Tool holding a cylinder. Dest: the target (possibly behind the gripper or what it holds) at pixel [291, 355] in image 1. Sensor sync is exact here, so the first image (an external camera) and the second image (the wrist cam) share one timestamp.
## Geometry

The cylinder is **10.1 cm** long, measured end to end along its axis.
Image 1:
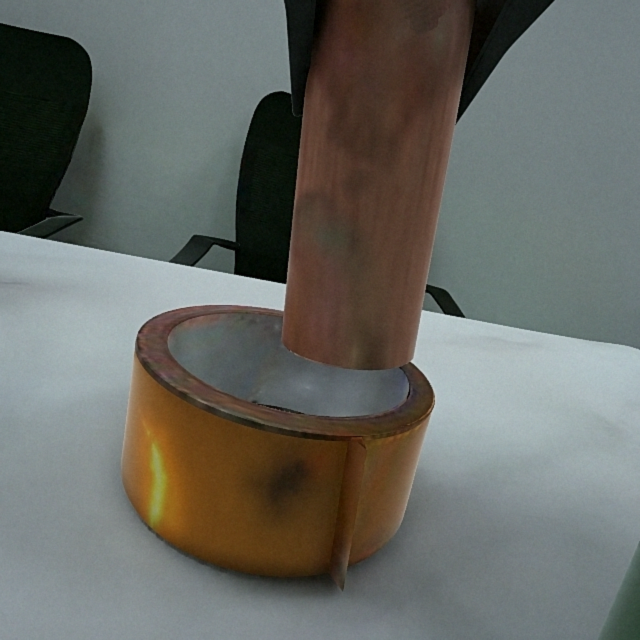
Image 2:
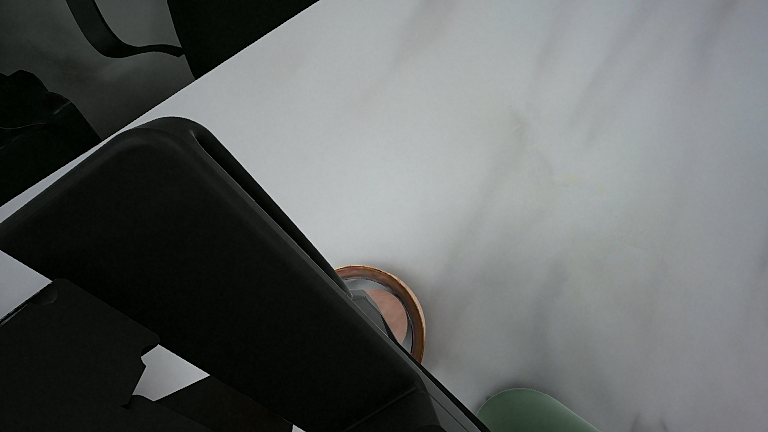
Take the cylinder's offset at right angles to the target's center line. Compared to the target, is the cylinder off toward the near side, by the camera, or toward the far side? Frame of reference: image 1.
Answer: Toward the far side, 4.6 mm.
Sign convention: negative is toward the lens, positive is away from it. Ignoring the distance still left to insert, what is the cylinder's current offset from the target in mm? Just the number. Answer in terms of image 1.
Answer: 4.6
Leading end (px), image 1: [347, 346]
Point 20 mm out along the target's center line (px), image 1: [304, 295]
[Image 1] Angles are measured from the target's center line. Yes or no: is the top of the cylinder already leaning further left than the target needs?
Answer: yes
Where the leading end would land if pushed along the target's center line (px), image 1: [343, 362]
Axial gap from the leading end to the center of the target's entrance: 5.6 mm
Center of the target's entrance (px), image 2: [355, 336]
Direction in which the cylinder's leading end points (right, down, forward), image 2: [0.22, 0.18, 0.96]
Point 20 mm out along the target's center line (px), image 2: [349, 341]
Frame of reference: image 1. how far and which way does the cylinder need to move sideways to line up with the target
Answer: 16.8 mm left
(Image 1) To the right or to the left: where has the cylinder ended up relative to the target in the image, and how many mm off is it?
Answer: To the right, 16.8 mm
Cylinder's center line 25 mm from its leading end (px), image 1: [356, 270]
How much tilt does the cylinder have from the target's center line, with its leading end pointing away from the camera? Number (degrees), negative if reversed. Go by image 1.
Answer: -1
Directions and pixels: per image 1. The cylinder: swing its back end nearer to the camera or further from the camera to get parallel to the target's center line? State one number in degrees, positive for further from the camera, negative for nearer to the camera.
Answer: -1
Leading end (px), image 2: [375, 322]
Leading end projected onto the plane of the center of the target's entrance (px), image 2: [376, 321]
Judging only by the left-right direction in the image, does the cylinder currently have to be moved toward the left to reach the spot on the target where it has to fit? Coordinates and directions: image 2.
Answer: Yes
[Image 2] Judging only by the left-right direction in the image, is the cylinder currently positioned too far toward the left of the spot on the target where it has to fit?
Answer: No
